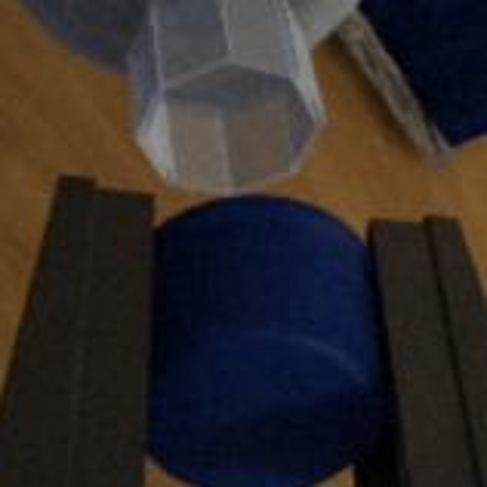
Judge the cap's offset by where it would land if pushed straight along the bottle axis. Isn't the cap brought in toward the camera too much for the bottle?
No

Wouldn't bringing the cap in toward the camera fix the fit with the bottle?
Yes

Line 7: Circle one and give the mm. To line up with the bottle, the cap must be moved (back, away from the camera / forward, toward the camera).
Forward, toward the camera, 2 mm

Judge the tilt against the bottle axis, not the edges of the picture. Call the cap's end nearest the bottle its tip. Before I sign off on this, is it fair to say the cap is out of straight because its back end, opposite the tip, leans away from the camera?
No

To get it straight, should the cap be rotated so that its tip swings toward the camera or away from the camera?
Toward the camera

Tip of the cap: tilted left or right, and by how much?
Right by 4°

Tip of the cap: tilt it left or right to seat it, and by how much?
Left by 4°

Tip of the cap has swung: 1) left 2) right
2

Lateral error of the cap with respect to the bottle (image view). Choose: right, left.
Left

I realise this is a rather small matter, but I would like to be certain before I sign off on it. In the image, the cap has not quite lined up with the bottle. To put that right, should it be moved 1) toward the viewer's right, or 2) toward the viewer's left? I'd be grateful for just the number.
1
